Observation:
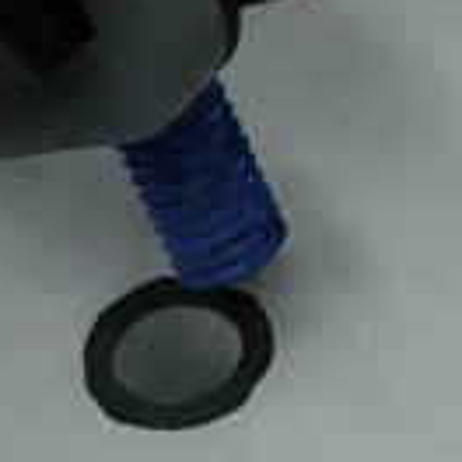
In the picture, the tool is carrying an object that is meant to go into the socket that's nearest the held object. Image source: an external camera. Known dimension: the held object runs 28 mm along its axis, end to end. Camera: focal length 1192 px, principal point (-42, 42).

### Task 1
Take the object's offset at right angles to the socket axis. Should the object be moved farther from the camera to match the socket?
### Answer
No

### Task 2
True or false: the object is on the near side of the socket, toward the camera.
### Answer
False

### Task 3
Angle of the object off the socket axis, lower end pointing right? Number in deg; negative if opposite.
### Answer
11

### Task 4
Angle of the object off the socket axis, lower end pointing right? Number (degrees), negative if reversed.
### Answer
11

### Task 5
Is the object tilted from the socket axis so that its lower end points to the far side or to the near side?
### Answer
Near side

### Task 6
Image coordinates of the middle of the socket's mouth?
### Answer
(175, 348)

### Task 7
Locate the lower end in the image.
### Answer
(233, 255)

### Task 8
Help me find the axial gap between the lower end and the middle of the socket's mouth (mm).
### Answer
3.5

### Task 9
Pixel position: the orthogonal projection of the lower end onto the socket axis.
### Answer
(165, 314)

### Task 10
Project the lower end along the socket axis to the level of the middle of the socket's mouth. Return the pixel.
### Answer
(241, 290)
